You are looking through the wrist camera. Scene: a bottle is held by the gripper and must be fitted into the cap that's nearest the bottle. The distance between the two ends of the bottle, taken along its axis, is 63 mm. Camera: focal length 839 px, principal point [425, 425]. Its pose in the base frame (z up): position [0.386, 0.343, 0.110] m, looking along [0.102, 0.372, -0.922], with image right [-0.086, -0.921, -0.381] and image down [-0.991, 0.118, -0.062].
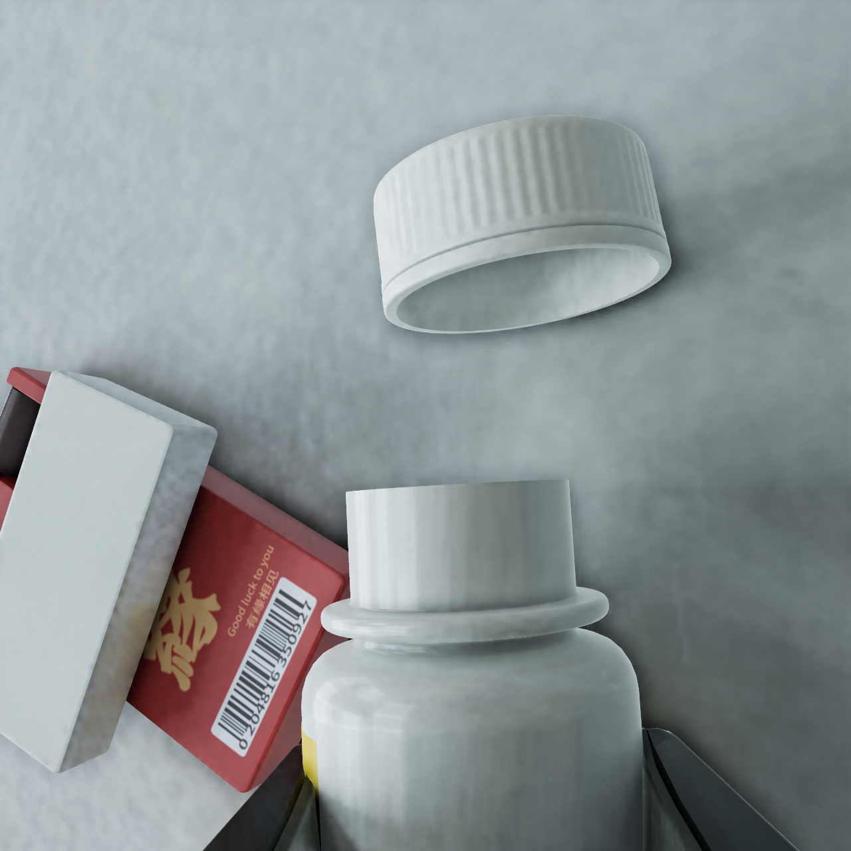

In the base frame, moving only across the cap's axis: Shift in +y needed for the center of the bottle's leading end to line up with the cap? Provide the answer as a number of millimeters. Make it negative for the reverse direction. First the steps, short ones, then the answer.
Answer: Move right ≈ 10.9 mm, along [0.06, -0.96, -0.29]
Move away from the camera ≈ 0.0 mm, along [-0.02, 0.29, -0.96]
y: 10.9 × -0.96 + 0.0 × 0.29 = -10.5 mm
Answer: -10.5
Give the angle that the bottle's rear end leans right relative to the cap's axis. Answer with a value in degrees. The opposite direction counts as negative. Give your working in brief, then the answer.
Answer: Leading end at [456, 486]
30 mm back along its center line: [472, 762]
If it were straight, that would be at [496, 762]
The difference has a component of 24.6 px left
At about 9.22 px/mm, that's 24.6 / 9.22 = 2.7 mm
Its rear end leans asin(2.7 / 30) = 5° that way, so its leading end points right
Answer: -5
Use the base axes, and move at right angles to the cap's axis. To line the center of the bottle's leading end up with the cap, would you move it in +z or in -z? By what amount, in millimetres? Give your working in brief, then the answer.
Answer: Move right ≈ 10.9 mm, along [0.06, -0.96, -0.29]
Move away from the camera ≈ 0.0 mm, along [-0.02, 0.29, -0.96]
z: 10.9 × -0.29 + 0.0 × -0.96 = -3.2 mm
Answer: -z, 3.2 mm
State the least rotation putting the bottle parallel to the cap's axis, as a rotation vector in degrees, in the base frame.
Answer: [0, 0, 5]
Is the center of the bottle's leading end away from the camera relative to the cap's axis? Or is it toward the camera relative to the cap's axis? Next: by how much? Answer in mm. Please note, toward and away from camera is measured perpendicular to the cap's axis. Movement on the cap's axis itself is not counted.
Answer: 0.0 mm
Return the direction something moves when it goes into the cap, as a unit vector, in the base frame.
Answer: [1.00, 0.06, 0.00]
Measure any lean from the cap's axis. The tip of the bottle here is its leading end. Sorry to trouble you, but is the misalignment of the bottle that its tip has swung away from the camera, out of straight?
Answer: No
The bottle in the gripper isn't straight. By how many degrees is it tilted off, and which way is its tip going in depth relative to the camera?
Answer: 2°, tip toward the camera
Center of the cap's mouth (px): [525, 295]
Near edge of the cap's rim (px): [528, 253]
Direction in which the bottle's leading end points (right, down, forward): [-0.05, -0.99, 0.09]
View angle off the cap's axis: 75°
